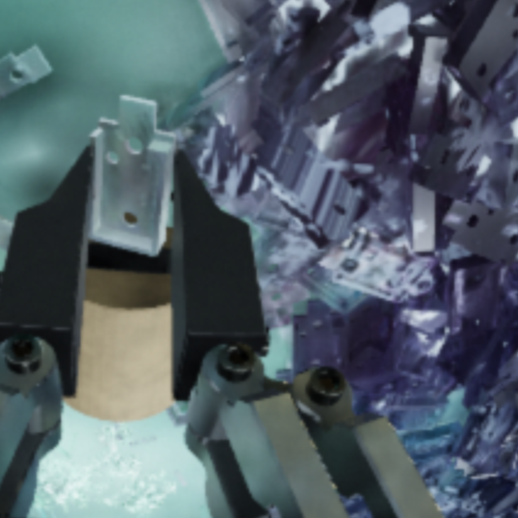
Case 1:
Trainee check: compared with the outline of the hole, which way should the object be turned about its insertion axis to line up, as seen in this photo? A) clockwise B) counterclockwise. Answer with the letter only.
B
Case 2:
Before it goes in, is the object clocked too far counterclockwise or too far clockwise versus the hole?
clockwise
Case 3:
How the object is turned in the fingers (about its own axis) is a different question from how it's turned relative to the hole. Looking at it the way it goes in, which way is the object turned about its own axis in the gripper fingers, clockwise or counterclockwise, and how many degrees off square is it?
20° clockwise
